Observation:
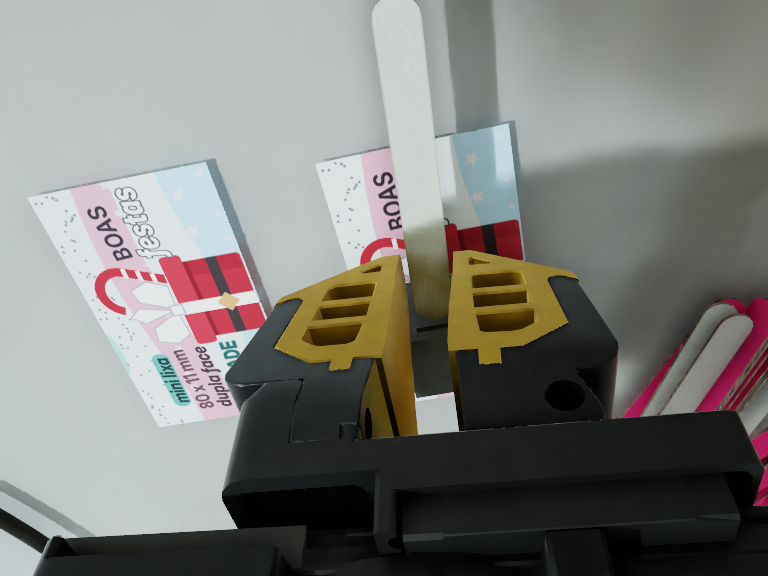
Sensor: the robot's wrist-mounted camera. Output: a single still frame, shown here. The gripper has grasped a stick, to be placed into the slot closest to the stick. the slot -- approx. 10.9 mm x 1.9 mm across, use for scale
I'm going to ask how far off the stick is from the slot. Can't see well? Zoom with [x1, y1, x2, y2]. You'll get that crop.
[380, 220, 550, 390]
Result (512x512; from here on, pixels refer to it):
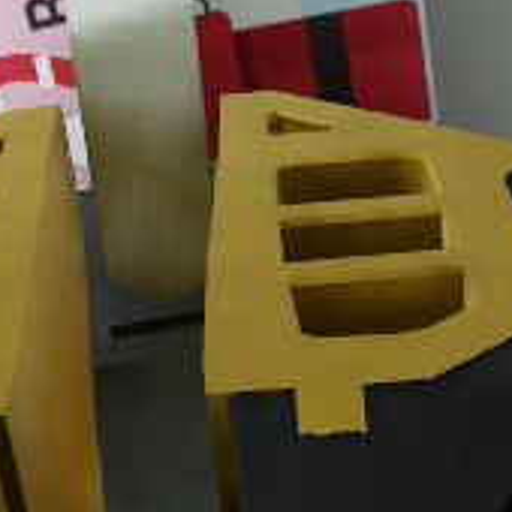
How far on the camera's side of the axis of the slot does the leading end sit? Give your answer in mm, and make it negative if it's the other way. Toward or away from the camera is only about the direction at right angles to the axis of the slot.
-2.3
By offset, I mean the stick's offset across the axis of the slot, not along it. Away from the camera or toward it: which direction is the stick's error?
Away from the camera.
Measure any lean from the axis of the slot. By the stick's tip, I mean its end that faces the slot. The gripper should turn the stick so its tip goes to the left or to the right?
So the tip goes to the right.
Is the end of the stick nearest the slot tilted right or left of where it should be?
left
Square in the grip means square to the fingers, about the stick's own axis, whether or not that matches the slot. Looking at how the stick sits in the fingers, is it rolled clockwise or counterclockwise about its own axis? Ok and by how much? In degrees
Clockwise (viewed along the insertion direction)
counterclockwise, 3.4°
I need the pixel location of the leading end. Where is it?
(166, 294)
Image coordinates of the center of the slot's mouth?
(170, 322)
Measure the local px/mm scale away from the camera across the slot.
7.3
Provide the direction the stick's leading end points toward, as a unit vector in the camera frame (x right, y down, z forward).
[0.14, 0.81, 0.57]
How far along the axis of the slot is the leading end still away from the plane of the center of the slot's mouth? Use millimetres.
1.3 mm
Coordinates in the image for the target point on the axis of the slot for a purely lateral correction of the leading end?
(168, 311)
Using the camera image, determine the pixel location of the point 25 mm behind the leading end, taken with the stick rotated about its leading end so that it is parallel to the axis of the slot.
(112, 56)
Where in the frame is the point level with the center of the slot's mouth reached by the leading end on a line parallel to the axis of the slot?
(168, 305)
